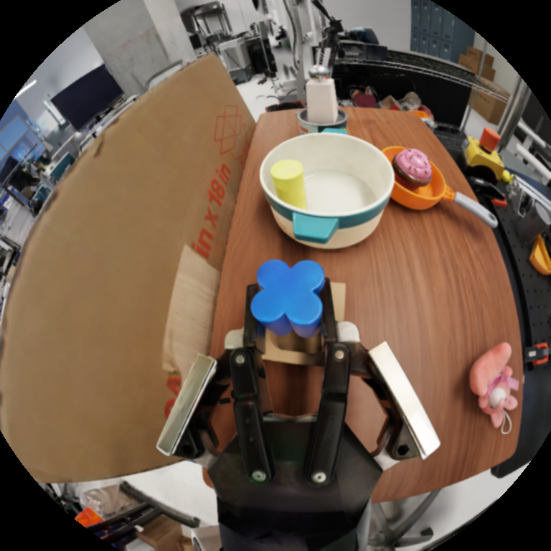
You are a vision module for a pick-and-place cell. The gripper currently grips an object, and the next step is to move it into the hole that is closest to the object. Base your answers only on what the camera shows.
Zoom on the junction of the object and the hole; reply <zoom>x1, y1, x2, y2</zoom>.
<zoom>200, 230, 340, 370</zoom>
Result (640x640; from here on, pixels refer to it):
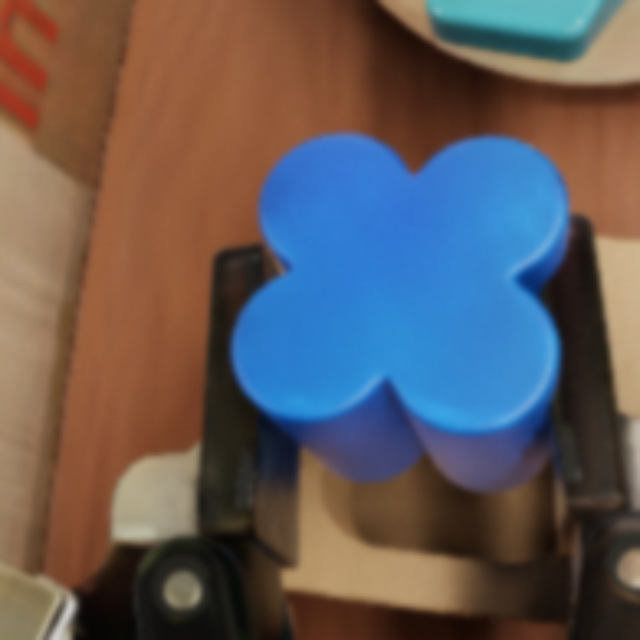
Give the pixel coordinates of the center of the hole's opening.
(458, 430)
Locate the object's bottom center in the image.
(437, 371)
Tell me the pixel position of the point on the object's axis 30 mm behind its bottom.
(411, 303)
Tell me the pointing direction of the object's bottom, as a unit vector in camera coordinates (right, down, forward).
[0.19, 0.42, 0.89]
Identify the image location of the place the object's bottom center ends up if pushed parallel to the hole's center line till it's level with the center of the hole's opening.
(440, 378)
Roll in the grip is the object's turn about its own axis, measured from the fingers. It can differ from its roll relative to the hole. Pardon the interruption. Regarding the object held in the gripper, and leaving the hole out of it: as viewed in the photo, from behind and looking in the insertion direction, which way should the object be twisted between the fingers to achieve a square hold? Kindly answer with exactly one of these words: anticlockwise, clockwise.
anticlockwise
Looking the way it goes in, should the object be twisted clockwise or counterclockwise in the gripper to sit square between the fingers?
It should be twisted counterclockwise in the gripper.
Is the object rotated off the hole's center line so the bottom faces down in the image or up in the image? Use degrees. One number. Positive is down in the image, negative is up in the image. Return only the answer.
1
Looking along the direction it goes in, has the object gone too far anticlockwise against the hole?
Yes
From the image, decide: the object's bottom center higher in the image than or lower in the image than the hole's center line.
higher
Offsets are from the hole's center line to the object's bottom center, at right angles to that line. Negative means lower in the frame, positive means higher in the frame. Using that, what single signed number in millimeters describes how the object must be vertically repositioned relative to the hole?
-8 mm
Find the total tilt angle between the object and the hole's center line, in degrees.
1°
